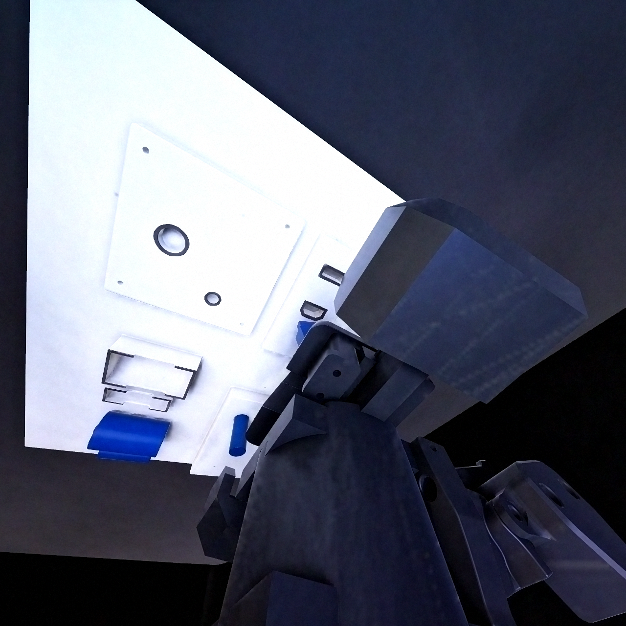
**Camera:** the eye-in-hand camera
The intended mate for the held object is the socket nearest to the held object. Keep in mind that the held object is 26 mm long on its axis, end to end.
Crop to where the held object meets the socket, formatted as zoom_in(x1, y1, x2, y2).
zoom_in(260, 260, 360, 360)
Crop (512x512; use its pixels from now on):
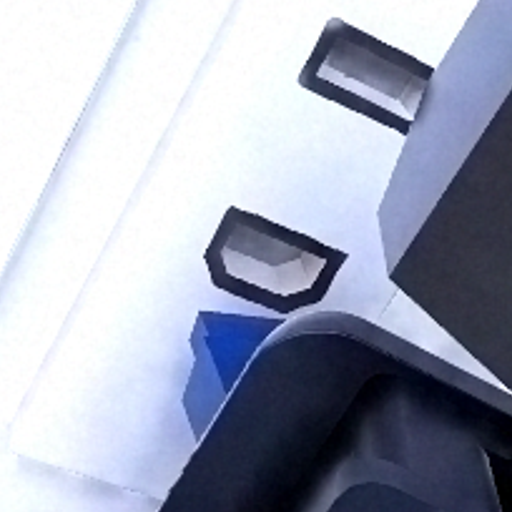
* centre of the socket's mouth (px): [270, 265]
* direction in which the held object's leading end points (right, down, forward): [-0.27, -0.54, 0.80]
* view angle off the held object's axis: 39°
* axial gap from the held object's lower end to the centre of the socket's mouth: 1.79 cm
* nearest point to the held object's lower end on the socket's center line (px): [287, 319]
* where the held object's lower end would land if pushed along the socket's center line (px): [226, 280]
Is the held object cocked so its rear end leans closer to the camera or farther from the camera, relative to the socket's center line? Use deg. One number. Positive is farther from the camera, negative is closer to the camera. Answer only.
+5
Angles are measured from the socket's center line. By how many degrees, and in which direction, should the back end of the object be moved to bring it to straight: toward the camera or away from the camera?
5°, toward the camera
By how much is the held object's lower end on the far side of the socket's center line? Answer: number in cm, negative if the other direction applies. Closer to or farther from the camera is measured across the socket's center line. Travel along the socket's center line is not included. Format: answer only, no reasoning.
+0.05
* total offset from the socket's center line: 0.80 cm
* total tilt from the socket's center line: 8°
